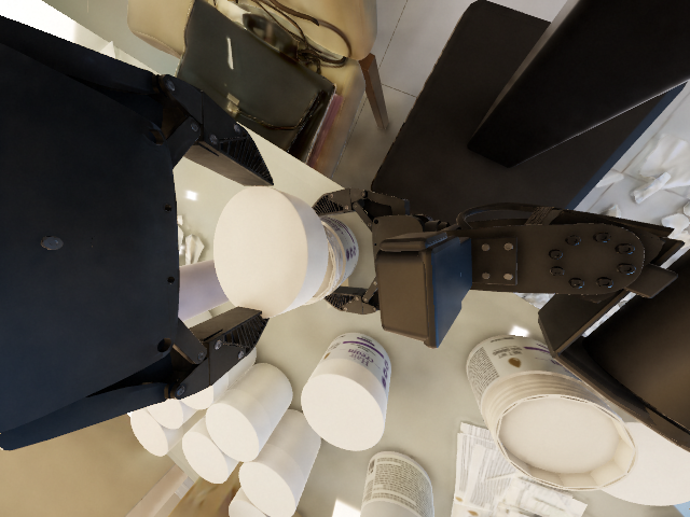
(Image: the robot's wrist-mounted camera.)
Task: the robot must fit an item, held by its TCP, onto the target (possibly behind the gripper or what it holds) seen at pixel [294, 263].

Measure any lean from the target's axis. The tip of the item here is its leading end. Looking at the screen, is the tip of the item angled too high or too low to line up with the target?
Too low
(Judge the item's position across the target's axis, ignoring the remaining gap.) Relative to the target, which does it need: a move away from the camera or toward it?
away
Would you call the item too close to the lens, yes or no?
Yes
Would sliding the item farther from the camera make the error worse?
No
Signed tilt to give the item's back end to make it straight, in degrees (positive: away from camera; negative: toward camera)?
-5°
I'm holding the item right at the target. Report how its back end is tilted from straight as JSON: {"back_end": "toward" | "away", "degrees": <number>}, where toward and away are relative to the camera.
{"back_end": "away", "degrees": 5}
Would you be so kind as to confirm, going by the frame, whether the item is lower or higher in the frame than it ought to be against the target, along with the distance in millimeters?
Higher, 15.0 mm
